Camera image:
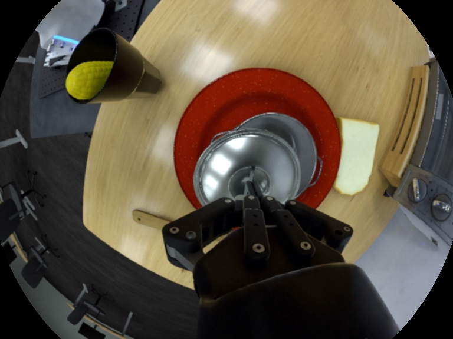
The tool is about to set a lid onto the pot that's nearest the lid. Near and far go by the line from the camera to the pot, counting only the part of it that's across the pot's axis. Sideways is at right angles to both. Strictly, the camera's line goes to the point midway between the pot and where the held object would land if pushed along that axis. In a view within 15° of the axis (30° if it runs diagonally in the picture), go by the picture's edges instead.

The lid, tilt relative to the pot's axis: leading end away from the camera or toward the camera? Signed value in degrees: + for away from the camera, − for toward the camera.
-6

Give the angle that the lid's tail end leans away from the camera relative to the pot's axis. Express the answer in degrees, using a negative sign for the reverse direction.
6

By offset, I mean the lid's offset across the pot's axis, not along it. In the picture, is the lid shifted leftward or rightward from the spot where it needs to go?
It's shifted leftward.

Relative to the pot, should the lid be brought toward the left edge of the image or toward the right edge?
It should be brought toward the right edge.

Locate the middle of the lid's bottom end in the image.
(248, 182)

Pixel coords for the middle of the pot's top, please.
(272, 164)

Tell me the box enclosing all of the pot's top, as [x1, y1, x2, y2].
[220, 112, 317, 209]

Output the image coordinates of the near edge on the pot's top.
(248, 118)

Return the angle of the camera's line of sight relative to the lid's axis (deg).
30 deg

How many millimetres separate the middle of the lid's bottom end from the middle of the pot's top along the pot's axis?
Can't tell exactly at this size: about 3 to 23 mm. A closer look would settle it.

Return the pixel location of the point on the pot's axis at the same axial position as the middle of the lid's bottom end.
(275, 167)
